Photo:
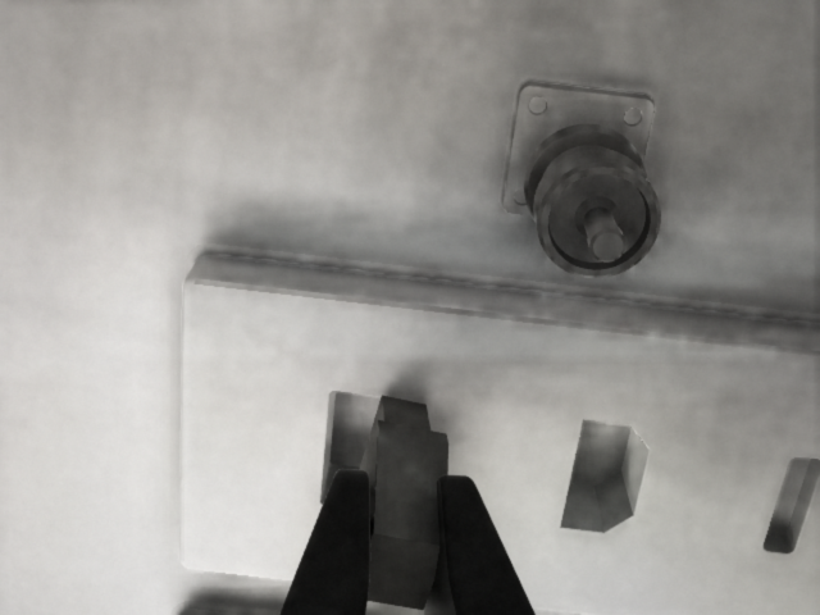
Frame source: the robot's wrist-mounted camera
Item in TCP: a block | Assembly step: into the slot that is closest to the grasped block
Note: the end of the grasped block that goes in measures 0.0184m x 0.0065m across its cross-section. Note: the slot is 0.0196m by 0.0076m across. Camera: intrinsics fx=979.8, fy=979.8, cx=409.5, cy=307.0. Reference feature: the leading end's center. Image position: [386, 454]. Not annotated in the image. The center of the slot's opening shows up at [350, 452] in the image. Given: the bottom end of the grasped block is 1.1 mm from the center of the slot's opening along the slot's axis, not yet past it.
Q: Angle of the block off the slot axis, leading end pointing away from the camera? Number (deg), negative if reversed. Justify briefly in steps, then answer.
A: Leading end at [386, 454]
20 mm back along its center line: [395, 542]
If it were straight, that would be at [376, 543]
The difference has a component of 3.6 px closer to the camera
At about 6.5 px/mm, that's 3.6 / 6.5 = 0.6 mm
Its rear end leans asin(0.6 / 20) = 2° that way, so its leading end points farther from the camera
Final answer: +2
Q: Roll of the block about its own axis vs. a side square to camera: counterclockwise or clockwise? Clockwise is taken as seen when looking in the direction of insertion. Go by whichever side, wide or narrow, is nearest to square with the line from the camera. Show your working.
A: Across its leading end, its midline runs from [364, 450] to [408, 459]
Square to the camera, that would run from [364, 457] to [409, 452]
So it's rolled about 20° clockwise
Final answer: clockwise
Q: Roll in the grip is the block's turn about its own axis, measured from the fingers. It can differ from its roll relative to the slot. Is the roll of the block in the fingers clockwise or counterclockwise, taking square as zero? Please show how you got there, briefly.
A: Across its leading end, its midline runs from [364, 450] to [408, 459]
Square in the fingers, that would run from [364, 453] to [409, 456]
So it's rolled about 9° clockwise
Final answer: clockwise
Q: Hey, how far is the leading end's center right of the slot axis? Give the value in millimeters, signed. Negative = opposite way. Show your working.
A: Leading end at [386, 454], slot at [350, 452]
Gap along the axis ≈ 1.1 mm
Pushed straight in, it lands at [387, 450]
Its miss has a component of 35.9 px right
Scale that way ≈ 6.94 px/mm
Offset = 35.9 / 6.94 = 5.2 mm
Final answer: +5.2
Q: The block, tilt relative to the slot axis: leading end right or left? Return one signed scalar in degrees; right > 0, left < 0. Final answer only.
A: -7
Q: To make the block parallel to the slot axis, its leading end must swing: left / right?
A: right
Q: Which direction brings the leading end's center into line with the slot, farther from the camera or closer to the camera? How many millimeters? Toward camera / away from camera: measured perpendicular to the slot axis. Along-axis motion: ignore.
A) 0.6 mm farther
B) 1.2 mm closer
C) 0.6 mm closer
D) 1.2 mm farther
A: D
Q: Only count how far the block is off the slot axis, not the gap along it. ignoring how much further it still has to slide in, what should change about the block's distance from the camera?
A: make it farther
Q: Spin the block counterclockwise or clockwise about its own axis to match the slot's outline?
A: counterclockwise
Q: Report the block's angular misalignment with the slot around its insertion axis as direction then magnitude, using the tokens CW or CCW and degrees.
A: CW 10
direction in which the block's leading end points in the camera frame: [-0.08, -0.41, 0.91]
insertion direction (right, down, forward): [0.05, -0.42, 0.91]
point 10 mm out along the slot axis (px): [343, 493]
